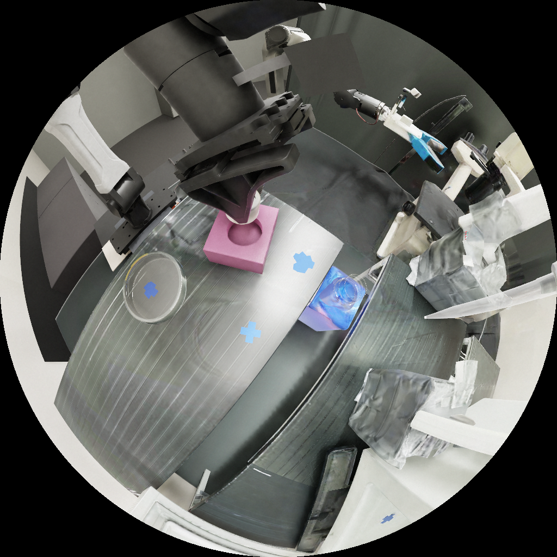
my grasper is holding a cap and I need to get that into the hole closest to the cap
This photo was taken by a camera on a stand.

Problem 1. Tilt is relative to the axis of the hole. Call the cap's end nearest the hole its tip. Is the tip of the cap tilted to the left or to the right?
The tip is tilted to the left.
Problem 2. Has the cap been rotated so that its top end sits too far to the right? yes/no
yes
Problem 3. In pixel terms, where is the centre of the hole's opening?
(244,229)
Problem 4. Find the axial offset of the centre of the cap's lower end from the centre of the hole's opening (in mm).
6.8 mm
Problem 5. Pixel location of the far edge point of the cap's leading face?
(241,197)
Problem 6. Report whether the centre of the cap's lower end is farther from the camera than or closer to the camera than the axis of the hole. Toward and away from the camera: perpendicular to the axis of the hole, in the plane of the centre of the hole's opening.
Farther
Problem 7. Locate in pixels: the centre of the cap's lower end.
(242,210)
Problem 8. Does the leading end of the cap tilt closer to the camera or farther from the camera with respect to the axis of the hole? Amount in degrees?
Farther, 2.2°
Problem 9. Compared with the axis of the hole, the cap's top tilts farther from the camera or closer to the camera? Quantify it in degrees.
Closer, 2.2°
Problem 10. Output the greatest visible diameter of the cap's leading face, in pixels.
33 px
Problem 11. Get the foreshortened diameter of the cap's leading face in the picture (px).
27 px
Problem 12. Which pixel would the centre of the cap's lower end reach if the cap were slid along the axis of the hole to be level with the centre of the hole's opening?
(242,213)
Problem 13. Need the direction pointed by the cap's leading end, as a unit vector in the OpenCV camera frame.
[-0.22, 0.26, 0.94]
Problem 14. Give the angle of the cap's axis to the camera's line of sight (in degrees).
35.3°
